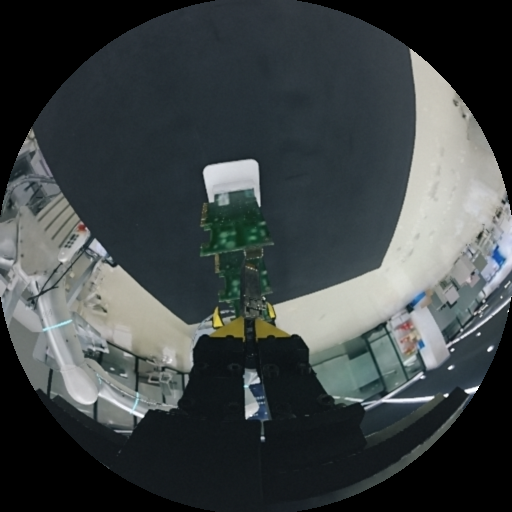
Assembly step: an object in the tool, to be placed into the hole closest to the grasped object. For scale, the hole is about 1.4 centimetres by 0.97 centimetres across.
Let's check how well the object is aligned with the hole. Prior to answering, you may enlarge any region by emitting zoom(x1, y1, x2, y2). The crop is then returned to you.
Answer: zoom(220, 230, 320, 330)
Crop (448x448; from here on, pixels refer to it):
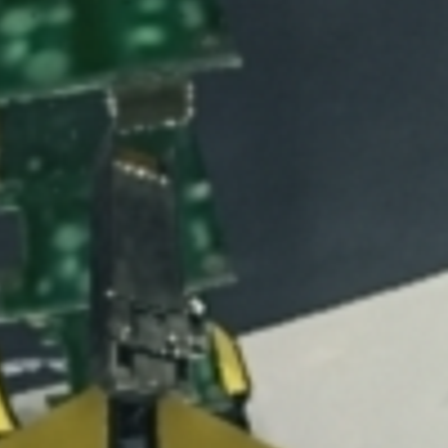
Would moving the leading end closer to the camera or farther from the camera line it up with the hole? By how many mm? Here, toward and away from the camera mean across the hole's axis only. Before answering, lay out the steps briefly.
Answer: Leading end at (133, 148), hole at (152, 107)
Gap along the axis ≈ 4.8 mm
Pushed straight in, it lands at (130, 131)
Its miss has a component of 18.8 px farther from the camera
Scale that way ≈ 3.66 px/mm
Offset = 18.8 / 3.66 = 5.1 mm
Answer: 5.1 mm closer
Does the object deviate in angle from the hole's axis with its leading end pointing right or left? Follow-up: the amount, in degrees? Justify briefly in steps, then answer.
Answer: Leading end at (133, 148)
50 mm back along its center line: (140, 375)
If it were straight, that would be at (182, 384)
The difference has a component of 37.9 px left
At about 6.67 px/mm, that's 37.9 / 6.67 = 5.7 mm
Its rear end leans asin(5.7 / 50) = 7° that way, so its leading end points right
Answer: 7° right
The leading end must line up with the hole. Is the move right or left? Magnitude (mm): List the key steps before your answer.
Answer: Leading end at (133, 148), hole at (152, 107)
Gap along the axis ≈ 4.8 mm
Pushed straight in, it lands at (130, 131)
Its miss has a component of 26.8 px left
Scale that way ≈ 5.2 px/mm
Offset = 26.8 / 5.2 = 5.2 mm
Answer: 5.2 mm right
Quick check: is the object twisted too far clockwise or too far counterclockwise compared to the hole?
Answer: clockwise
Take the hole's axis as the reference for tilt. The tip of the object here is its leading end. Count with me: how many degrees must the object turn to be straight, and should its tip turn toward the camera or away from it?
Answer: 6 degrees, toward the camera.
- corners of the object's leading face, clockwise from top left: (109, 122), (175, 144), (156, 173), (91, 152)
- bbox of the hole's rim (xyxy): [113, 82, 189, 130]
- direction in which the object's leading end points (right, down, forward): [-0.04, -0.64, 0.77]
